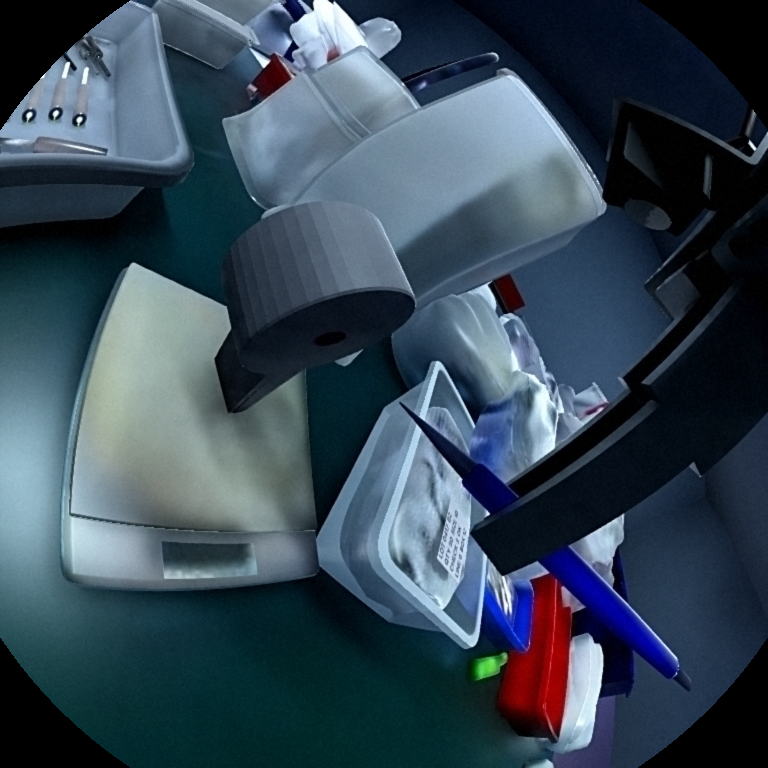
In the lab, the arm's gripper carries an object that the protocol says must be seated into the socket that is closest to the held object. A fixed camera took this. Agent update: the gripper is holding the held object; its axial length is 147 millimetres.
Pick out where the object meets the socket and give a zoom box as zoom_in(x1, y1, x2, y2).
zoom_in(290, 250, 540, 500)
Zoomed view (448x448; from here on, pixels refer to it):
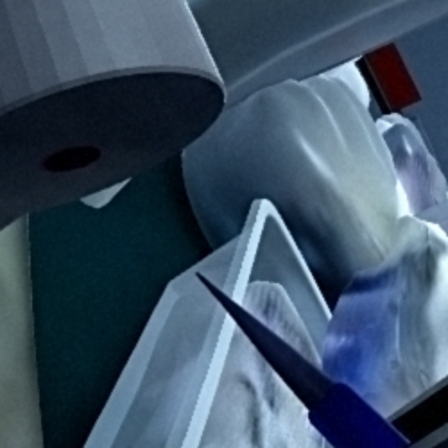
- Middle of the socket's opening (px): (72, 159)
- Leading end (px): (196, 272)
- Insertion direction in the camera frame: [-0.35, -0.93, 0.12]
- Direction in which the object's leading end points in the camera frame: [-0.67, -0.66, 0.34]
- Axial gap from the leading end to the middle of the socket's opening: 21 mm
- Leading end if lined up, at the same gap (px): (123, 297)
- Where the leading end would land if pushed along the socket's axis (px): (145, 141)
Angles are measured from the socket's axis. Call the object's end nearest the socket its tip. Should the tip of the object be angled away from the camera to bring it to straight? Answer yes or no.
no
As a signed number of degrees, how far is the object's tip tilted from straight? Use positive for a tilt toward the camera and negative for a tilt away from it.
-15°
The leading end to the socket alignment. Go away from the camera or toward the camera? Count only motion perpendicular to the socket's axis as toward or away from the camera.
Toward
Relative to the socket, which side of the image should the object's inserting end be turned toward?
Right
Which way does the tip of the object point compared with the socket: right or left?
Left
